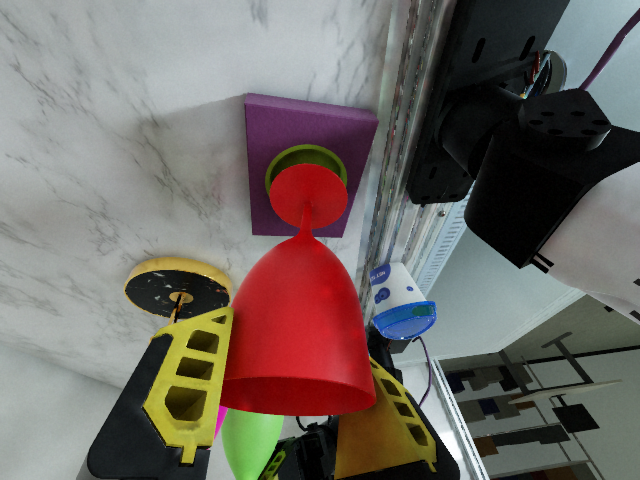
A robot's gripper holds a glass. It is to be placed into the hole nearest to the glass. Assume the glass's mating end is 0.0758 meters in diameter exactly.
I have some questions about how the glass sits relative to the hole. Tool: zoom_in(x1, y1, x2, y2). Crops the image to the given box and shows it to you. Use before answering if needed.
zoom_in(120, 120, 480, 480)
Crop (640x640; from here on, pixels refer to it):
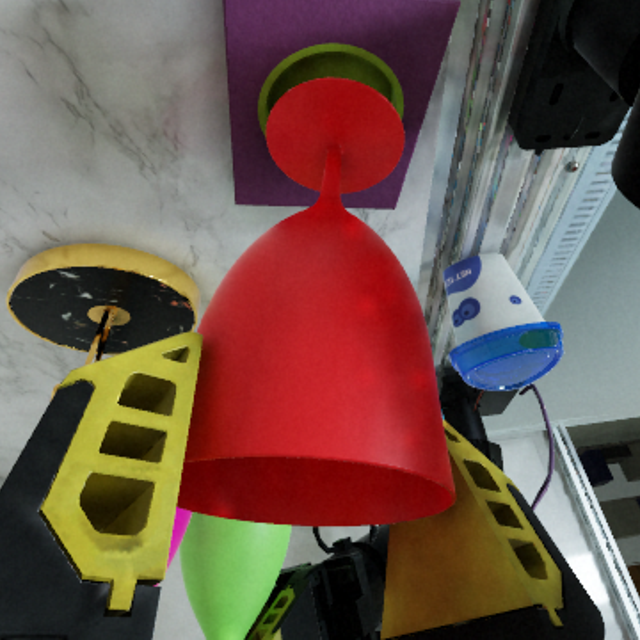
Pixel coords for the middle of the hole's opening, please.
[332, 114]
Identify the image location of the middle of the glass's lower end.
[335, 141]
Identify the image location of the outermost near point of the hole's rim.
[323, 52]
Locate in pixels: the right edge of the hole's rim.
[396, 106]
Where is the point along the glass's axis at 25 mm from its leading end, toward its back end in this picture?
[332, 169]
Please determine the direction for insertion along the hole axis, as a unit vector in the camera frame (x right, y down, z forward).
[-0.12, -0.72, 0.69]
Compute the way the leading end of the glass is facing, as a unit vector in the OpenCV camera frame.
[0.03, -0.71, 0.70]
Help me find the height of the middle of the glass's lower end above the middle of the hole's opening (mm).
27
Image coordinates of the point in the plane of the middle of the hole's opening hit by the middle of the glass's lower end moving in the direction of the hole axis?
[331, 113]
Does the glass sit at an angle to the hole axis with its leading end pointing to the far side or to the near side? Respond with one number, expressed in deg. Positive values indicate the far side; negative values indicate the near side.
1
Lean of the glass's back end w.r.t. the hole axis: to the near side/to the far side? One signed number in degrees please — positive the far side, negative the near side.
-1
